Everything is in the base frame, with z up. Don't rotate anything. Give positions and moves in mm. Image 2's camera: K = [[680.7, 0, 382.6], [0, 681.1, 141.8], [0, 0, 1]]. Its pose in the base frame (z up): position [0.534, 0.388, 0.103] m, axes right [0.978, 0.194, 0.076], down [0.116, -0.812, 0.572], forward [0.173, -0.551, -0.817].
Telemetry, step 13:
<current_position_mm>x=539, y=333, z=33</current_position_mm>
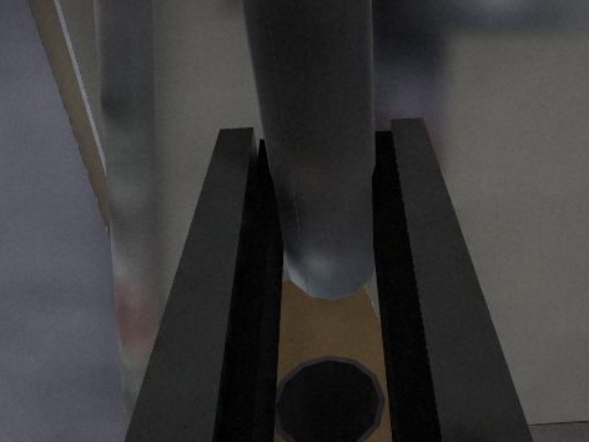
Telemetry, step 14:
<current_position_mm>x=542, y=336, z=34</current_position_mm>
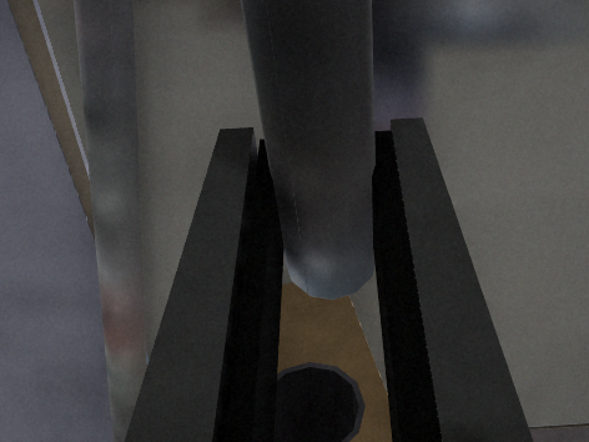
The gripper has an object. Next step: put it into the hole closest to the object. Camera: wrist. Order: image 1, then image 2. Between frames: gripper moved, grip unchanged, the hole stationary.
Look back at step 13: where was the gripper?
x=539, y=333, z=33
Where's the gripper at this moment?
x=542, y=336, z=34
